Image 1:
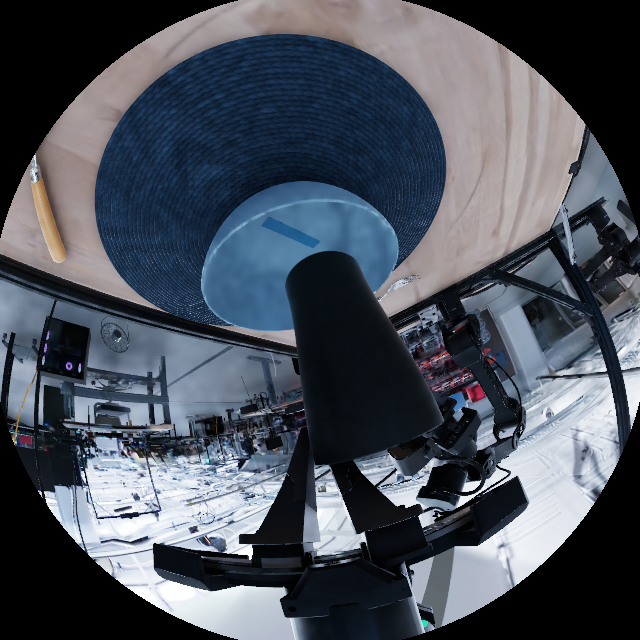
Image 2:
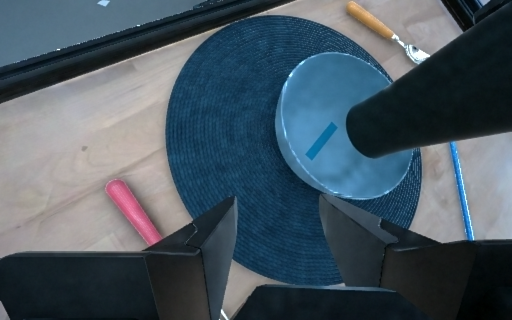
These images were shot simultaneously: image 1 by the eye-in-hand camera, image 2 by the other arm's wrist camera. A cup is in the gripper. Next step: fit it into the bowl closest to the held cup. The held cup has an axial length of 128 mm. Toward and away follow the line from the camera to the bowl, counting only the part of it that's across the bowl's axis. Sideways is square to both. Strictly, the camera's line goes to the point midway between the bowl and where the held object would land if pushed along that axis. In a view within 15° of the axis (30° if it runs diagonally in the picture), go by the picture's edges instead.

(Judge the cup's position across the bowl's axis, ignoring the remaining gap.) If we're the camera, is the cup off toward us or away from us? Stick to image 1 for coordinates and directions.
toward us
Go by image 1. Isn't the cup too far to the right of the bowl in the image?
Yes
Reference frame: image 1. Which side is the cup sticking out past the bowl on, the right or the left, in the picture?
right
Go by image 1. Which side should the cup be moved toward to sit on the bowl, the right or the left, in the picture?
left
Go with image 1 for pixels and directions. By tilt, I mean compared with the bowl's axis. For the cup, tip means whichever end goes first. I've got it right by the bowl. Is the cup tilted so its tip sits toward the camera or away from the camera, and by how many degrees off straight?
Tip away from the camera, 7°
